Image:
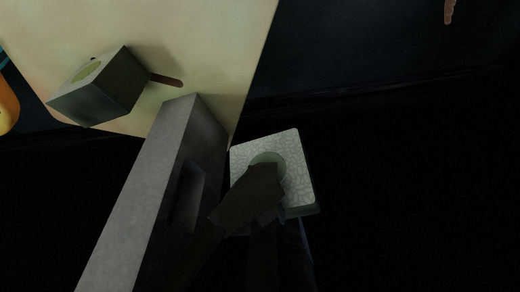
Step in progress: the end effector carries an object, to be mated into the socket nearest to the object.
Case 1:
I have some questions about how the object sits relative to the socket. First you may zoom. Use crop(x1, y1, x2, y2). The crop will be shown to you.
crop(130, 52, 370, 292)
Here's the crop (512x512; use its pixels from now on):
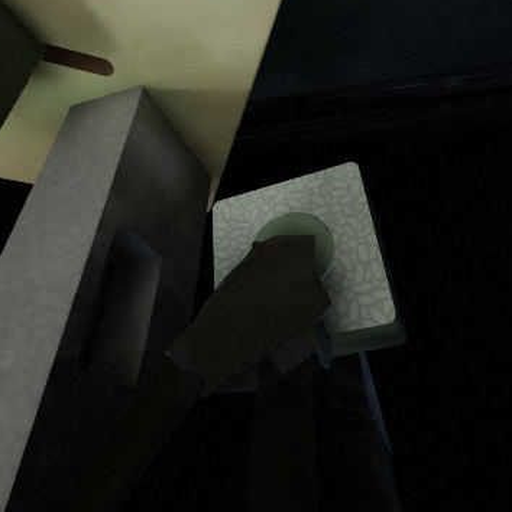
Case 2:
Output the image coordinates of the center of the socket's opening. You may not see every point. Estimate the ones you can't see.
[126, 302]
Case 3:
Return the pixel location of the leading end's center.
[233, 286]
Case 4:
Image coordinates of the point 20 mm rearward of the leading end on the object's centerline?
[310, 267]
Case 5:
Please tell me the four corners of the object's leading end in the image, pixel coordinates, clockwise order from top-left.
[211, 202], [246, 236], [255, 371], [215, 357]
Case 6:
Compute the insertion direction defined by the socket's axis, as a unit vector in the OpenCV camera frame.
[-0.94, 0.18, 0.28]
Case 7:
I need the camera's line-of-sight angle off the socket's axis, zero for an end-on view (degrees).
53
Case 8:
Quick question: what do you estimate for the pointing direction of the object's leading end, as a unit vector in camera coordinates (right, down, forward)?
[-0.93, 0.27, 0.24]
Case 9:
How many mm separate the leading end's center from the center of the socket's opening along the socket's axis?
31.7 mm
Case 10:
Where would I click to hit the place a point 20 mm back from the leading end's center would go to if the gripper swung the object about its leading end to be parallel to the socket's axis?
[311, 275]
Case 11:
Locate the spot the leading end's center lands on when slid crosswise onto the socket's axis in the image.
[234, 287]
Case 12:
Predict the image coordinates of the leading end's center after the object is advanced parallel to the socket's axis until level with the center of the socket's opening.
[125, 301]
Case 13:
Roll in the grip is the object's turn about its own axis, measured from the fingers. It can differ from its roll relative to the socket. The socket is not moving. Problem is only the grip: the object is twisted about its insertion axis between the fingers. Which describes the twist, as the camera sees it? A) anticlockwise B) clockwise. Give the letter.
A
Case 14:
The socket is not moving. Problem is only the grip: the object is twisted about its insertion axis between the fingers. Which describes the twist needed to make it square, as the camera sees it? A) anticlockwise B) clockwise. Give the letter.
B
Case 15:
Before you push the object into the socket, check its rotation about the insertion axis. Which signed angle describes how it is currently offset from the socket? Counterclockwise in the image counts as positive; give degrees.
+7°
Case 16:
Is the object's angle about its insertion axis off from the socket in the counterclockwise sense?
Yes.
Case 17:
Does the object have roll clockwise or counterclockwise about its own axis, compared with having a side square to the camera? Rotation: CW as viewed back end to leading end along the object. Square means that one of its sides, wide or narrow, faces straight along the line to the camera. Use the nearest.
Clockwise
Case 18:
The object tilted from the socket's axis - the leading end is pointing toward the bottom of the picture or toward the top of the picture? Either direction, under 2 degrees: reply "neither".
Down
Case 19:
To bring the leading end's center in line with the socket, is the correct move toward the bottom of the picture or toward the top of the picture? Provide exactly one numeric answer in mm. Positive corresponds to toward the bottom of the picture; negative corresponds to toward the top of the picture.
0.3
